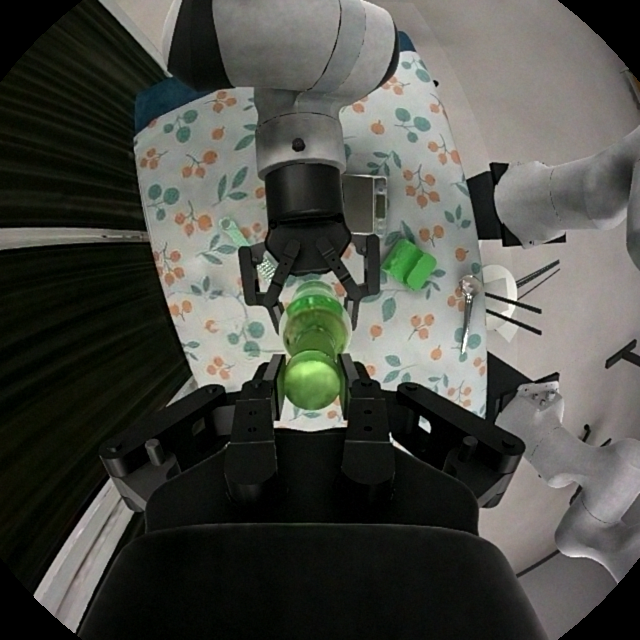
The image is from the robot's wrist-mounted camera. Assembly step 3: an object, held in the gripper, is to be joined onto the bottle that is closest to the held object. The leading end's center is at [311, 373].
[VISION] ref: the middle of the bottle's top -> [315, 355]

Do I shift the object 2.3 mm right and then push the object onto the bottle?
Yes. It's already straight, so go ahead.
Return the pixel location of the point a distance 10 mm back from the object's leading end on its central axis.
[311, 381]
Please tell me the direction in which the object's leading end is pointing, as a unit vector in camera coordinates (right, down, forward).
[-0.03, -0.24, 0.97]
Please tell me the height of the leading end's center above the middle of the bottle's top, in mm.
27.6 mm
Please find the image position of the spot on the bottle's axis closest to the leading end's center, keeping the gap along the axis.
[315, 373]
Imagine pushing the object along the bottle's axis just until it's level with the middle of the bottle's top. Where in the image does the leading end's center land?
[312, 355]
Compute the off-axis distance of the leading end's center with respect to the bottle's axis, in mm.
2.3 mm
